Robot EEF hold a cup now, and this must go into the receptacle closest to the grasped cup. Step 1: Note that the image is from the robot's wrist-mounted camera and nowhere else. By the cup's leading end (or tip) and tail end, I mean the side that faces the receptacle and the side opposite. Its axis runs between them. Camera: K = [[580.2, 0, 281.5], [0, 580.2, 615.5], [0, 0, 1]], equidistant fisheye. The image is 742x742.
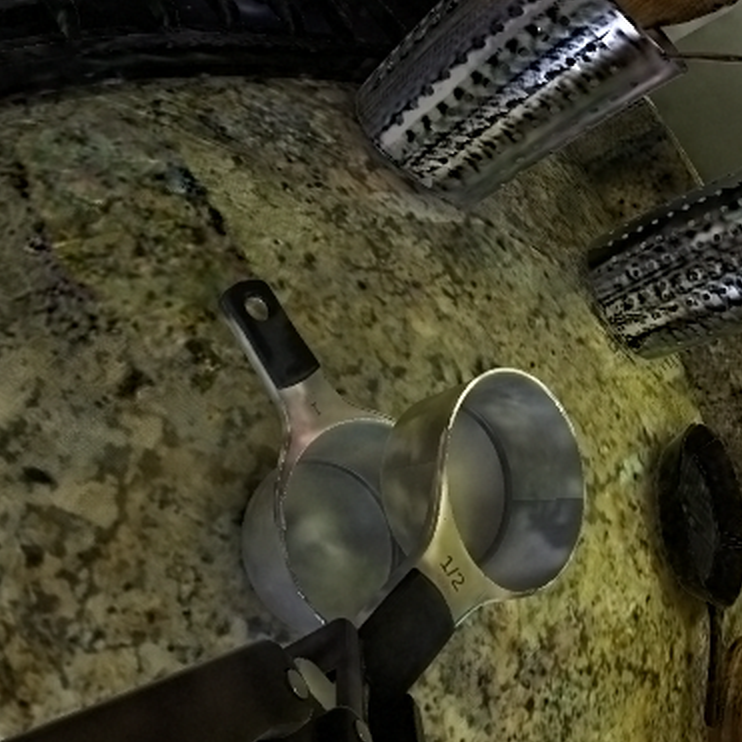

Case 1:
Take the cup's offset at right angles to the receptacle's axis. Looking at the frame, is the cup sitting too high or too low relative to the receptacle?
Too high

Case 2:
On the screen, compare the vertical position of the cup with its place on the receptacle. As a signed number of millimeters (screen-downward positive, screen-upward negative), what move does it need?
+8.6 mm

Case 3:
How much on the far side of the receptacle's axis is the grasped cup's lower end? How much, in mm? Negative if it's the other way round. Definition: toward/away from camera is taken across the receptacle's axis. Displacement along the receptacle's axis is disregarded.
16.5
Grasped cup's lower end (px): (449, 487)
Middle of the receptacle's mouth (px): (386, 529)
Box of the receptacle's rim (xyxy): [283, 421, 468, 643]
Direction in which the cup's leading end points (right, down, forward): [-0.47, -0.11, 0.88]
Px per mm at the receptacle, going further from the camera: 2.2
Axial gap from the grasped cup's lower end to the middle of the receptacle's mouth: 21.0 mm
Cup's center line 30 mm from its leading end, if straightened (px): (511, 468)
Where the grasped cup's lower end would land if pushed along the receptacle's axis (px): (412, 498)
